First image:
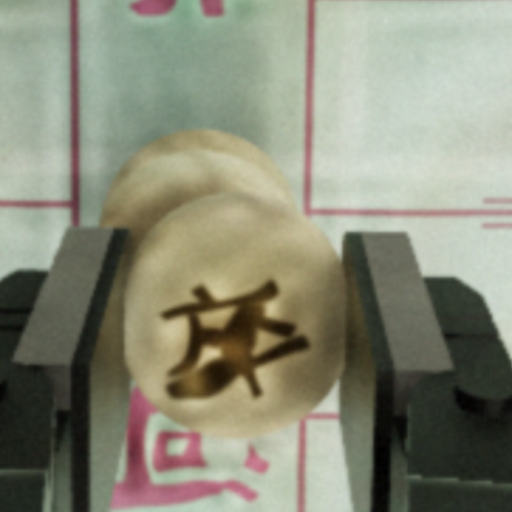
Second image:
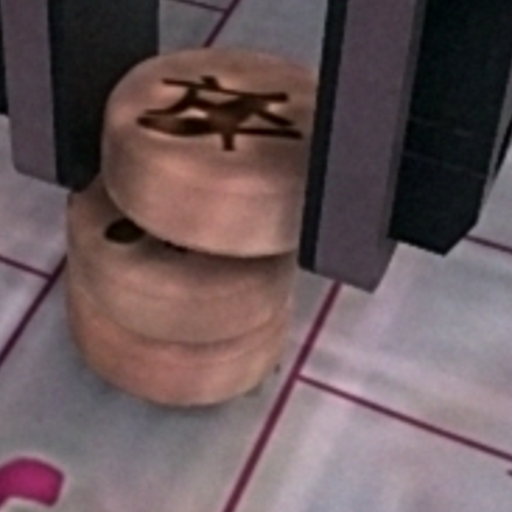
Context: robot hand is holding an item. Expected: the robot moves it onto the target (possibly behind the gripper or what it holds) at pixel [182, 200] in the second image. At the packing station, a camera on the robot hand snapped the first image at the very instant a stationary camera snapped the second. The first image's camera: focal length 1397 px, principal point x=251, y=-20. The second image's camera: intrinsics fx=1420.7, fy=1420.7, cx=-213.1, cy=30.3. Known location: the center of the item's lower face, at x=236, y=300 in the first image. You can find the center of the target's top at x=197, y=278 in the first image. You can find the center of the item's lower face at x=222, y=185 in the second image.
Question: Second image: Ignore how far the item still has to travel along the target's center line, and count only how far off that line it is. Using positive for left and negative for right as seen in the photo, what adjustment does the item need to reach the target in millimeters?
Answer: +4.0 mm

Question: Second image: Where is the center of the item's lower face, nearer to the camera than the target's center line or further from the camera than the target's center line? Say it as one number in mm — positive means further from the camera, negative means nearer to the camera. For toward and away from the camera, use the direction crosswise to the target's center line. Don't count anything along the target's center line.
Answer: -2.0

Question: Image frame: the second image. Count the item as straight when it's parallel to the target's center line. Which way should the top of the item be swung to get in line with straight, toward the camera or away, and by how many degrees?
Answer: Toward the camera, 8.6°

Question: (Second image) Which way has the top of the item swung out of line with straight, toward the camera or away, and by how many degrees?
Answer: Away from the camera, 8.6°
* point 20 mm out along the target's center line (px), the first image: x=191, y=359
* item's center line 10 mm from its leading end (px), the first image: x=235, y=326
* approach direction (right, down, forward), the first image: [-0.01, -0.20, 0.98]
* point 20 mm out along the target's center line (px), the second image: x=186, y=60
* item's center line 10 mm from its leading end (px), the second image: x=231, y=106
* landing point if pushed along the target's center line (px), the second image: x=220, y=216
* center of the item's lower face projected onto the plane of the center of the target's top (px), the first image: x=236, y=282

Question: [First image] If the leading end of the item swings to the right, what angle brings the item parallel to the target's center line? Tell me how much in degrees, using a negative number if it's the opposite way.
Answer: -0.6

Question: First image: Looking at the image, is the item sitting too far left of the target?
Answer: No
